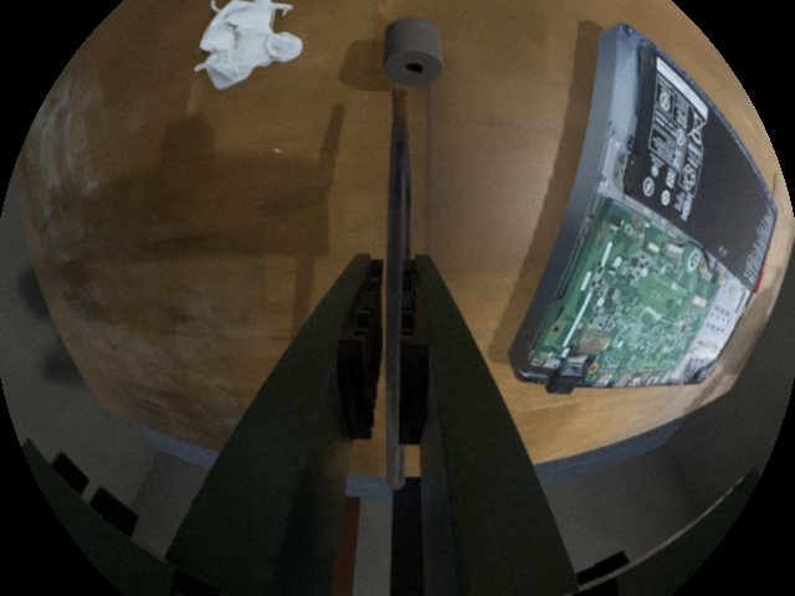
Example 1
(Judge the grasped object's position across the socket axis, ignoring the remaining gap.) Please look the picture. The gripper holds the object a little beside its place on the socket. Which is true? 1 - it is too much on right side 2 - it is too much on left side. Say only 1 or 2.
2
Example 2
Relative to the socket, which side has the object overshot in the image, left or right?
Left
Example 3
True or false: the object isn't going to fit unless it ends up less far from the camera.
False
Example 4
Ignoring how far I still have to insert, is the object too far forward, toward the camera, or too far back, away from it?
It's too far forward.
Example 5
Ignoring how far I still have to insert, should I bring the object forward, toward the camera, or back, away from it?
I should bring it back.
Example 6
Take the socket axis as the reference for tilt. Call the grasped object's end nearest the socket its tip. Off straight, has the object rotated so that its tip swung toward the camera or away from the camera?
Toward the camera
